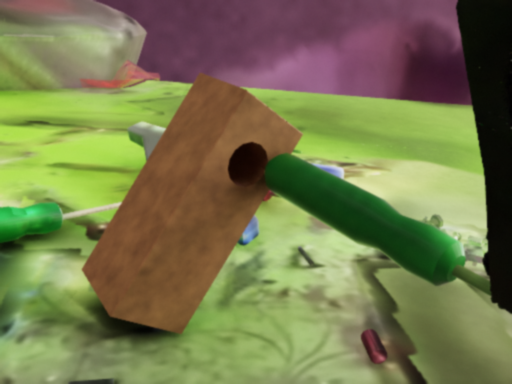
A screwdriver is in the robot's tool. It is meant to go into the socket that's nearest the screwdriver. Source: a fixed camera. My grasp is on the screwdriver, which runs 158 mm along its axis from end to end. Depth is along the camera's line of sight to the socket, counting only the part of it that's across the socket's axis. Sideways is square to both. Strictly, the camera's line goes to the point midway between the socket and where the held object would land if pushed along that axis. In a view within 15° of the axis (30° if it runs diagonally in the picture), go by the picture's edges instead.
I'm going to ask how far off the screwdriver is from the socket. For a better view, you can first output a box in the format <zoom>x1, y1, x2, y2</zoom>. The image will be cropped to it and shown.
<zoom>190, 80, 380, 270</zoom>
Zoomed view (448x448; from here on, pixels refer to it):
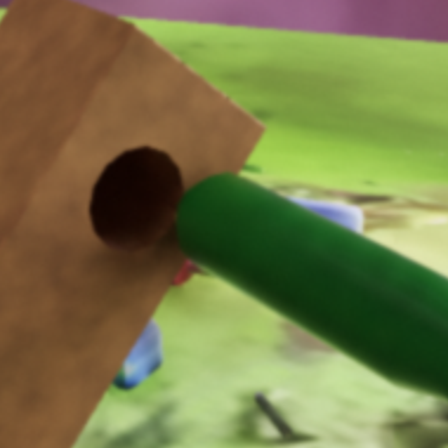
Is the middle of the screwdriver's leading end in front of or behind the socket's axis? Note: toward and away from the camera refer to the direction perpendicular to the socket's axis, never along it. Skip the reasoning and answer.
behind
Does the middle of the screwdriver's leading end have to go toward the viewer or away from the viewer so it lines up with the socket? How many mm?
toward, 12.4 mm
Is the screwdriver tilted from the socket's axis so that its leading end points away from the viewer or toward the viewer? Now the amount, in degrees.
toward, 1°
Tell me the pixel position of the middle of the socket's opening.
(137, 199)
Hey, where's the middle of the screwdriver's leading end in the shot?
(198, 209)
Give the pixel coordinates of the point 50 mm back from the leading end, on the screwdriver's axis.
(413, 326)
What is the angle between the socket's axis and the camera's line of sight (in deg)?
39°
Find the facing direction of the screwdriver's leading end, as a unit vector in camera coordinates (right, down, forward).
[-0.57, -0.36, 0.74]
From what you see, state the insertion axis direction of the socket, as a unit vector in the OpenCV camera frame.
[-0.56, -0.36, 0.75]
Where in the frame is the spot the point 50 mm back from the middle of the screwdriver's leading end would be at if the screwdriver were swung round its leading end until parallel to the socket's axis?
(408, 325)
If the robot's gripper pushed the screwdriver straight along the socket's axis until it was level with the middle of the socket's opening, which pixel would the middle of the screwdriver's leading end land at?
(196, 208)
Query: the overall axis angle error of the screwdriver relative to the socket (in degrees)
1°
